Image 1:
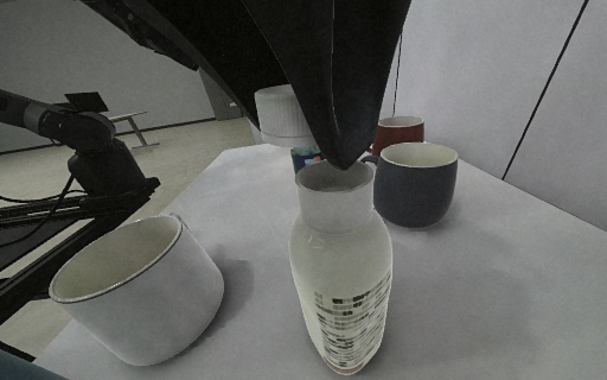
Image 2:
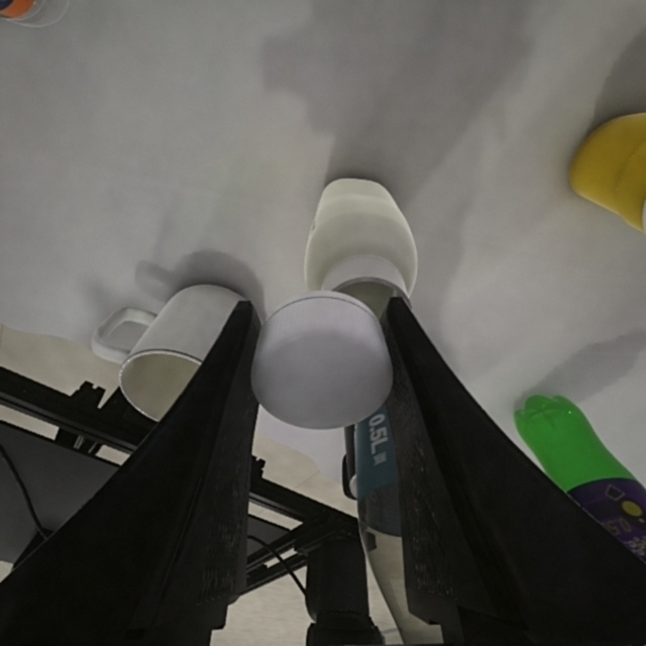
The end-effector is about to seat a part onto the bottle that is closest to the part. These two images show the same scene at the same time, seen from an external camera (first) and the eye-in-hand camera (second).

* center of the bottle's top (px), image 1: (332, 173)
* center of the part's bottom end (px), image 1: (306, 131)
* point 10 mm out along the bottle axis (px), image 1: (331, 151)
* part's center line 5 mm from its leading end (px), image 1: (305, 119)
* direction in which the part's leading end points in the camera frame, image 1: [0.08, 0.83, 0.55]
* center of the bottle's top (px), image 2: (365, 319)
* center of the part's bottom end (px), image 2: (321, 346)
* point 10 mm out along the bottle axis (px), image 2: (366, 335)
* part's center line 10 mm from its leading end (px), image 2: (321, 367)
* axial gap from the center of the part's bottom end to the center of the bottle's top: 16.5 mm
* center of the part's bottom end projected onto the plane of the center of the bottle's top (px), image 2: (323, 317)
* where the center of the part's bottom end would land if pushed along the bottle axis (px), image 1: (310, 165)

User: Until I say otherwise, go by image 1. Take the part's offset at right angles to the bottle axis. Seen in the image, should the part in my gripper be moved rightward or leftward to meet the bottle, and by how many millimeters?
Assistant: Rightward, 9.6 mm

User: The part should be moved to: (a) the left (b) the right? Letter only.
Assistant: b

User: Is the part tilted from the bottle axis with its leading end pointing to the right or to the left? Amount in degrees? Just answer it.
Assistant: left, 4 deg

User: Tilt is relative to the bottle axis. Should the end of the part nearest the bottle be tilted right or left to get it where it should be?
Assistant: right

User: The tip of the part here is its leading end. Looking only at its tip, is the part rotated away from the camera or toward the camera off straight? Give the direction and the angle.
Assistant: Away from the camera, 3°

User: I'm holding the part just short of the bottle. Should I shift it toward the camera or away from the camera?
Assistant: I should shift it toward the camera.

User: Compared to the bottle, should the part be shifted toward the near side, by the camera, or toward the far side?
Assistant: Toward the near side, 11.2 mm.
